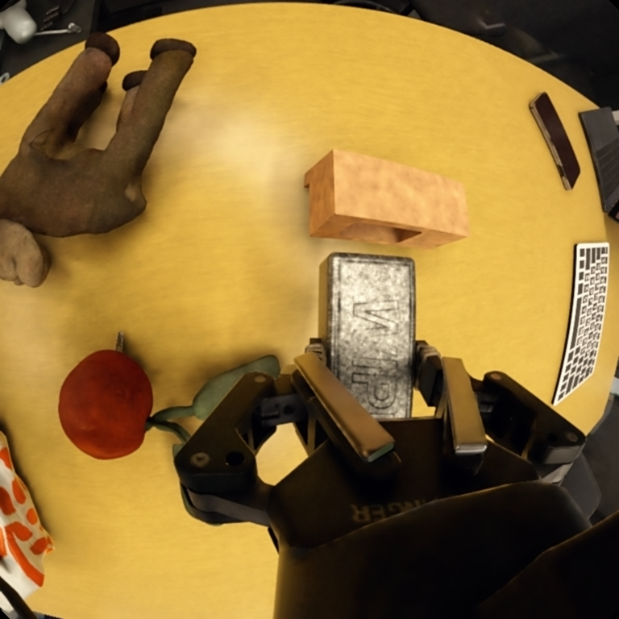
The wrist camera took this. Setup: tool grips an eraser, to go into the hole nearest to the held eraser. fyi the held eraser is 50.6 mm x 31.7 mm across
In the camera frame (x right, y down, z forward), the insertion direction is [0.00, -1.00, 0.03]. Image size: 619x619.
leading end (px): [365, 258]
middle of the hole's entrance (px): [379, 233]
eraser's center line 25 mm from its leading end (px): [366, 302]
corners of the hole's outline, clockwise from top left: [334, 236], [355, 221], [424, 232], [397, 243]
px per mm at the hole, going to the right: 1.5
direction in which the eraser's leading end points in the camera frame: [0.01, -1.00, 0.04]
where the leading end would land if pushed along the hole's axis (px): [364, 219]
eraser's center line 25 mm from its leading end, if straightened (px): [366, 302]
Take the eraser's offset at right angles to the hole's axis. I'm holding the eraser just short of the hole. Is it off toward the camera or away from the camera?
It's off toward the camera.
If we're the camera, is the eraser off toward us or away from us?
toward us
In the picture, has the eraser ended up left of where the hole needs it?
Yes
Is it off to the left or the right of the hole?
left
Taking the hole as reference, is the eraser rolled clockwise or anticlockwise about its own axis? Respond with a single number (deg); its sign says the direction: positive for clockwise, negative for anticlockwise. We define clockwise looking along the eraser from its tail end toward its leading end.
-8.0
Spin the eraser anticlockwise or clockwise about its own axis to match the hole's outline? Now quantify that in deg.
8.0° clockwise
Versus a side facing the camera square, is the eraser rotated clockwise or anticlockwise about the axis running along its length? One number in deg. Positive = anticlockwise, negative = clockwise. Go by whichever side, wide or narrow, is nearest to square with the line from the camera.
-19.2
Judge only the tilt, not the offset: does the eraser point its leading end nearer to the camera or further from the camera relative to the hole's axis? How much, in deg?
0.4° further
